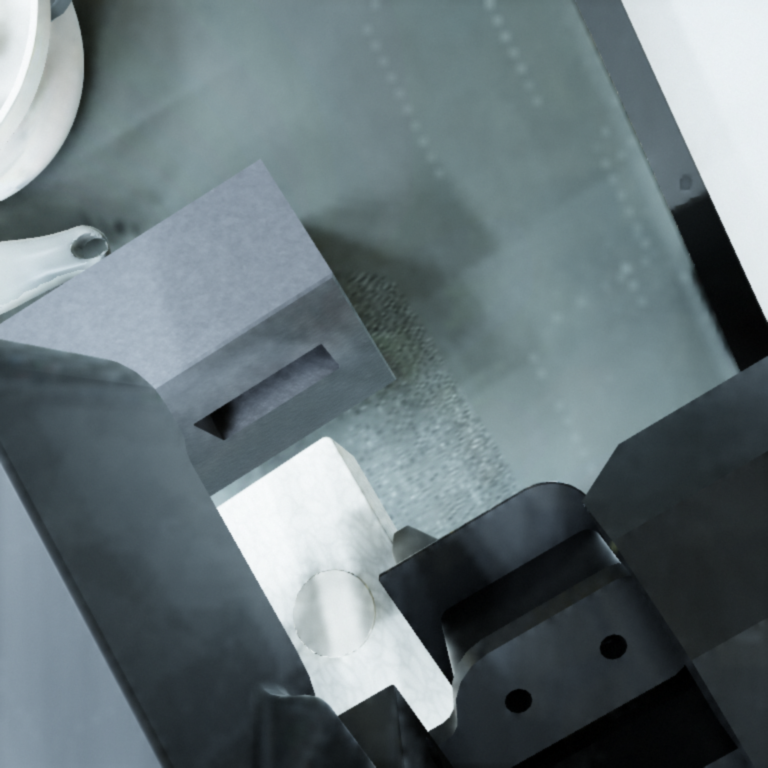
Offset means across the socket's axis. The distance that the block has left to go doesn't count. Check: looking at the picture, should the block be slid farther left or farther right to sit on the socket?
Farther right
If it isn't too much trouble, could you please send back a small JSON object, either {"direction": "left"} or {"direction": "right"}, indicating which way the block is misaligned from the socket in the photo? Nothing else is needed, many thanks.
{"direction": "left"}
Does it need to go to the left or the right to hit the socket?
right
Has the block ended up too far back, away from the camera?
No
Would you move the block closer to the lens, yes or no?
No
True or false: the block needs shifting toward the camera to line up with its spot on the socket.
False
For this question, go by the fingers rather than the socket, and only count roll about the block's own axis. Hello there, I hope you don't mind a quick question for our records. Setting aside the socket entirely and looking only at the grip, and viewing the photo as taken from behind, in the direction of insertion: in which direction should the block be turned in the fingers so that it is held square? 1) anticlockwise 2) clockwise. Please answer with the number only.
1
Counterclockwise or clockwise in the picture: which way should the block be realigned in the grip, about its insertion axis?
counterclockwise
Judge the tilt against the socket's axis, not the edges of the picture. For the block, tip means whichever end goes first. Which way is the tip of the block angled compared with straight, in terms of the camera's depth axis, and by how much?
Away from the camera, 4°
